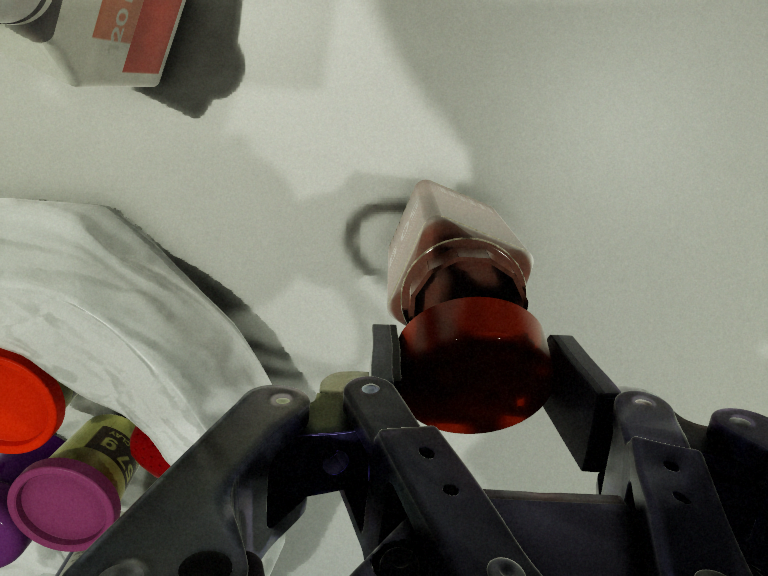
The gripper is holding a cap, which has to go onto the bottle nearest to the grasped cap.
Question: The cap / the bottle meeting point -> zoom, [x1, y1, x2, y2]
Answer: [350, 190, 610, 450]
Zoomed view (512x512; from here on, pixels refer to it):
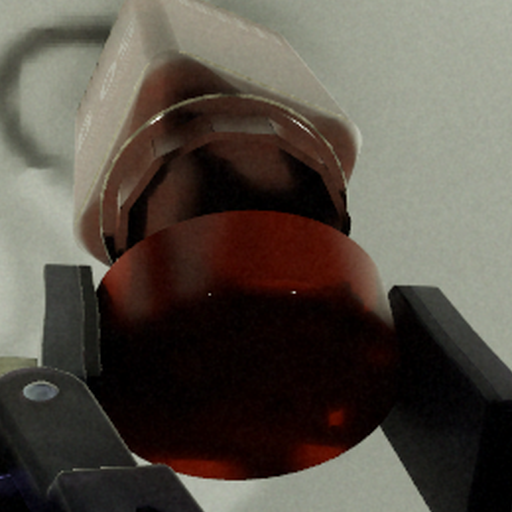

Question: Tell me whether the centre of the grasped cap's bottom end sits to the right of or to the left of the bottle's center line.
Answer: left

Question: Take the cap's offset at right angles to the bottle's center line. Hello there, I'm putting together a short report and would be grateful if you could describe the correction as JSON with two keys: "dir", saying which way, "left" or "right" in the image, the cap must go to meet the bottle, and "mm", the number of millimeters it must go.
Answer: {"dir": "right", "mm": 2.9}

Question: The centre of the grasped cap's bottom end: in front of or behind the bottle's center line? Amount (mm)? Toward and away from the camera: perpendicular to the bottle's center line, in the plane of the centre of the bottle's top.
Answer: 5.1 mm behind

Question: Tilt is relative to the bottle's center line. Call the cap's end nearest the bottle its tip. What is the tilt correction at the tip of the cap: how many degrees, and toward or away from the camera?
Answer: 19.5° away from the camera

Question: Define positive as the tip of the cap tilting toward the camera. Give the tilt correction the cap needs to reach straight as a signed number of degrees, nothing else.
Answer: -19.5

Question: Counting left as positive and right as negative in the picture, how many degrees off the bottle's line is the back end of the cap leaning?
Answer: 6.5°

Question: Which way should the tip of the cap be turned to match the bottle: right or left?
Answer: Left

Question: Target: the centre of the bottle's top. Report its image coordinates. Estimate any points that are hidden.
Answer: x=232, y=243

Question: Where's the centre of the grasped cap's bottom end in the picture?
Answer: x=236, y=318

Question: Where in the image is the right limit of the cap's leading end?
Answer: x=385, y=287

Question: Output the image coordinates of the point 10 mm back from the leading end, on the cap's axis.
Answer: x=243, y=369

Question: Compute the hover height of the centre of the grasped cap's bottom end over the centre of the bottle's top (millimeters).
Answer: 15.2

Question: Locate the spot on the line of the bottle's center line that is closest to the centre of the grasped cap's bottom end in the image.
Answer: x=246, y=283

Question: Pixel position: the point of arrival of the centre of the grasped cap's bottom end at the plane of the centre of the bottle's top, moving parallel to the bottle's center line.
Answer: x=224, y=275
